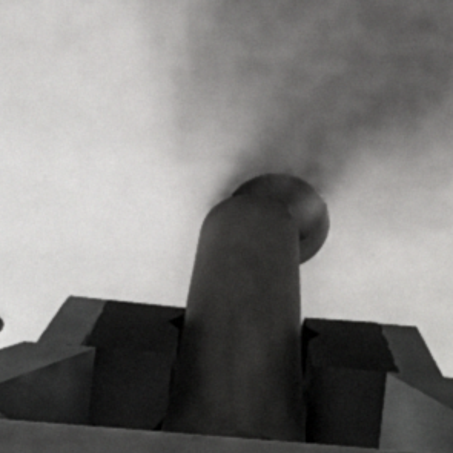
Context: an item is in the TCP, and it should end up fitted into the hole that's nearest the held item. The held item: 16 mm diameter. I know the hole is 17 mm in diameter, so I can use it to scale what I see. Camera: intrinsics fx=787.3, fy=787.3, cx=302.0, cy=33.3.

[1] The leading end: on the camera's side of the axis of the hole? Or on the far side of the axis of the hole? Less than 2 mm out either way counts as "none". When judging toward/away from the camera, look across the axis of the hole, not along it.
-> far side
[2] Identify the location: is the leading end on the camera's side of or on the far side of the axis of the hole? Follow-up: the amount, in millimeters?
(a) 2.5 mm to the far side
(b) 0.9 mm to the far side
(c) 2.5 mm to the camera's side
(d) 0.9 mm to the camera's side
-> a
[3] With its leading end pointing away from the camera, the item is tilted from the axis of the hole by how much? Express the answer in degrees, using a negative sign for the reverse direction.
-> -1.0
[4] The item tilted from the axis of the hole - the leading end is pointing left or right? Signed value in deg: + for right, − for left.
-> -0.6
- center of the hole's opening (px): (276, 222)
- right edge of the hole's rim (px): (329, 226)
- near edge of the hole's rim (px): (280, 174)
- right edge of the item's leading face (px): (298, 239)
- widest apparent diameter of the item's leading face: 99 px
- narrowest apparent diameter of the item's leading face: 87 px
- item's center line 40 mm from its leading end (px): (234, 428)
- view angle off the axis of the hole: 29.5 degrees
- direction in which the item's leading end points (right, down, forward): [-0.02, -0.29, 0.96]
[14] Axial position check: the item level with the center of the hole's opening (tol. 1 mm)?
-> yes
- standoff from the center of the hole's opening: 0.7 mm
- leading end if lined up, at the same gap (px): (276, 224)
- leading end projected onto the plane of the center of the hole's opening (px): (249, 235)
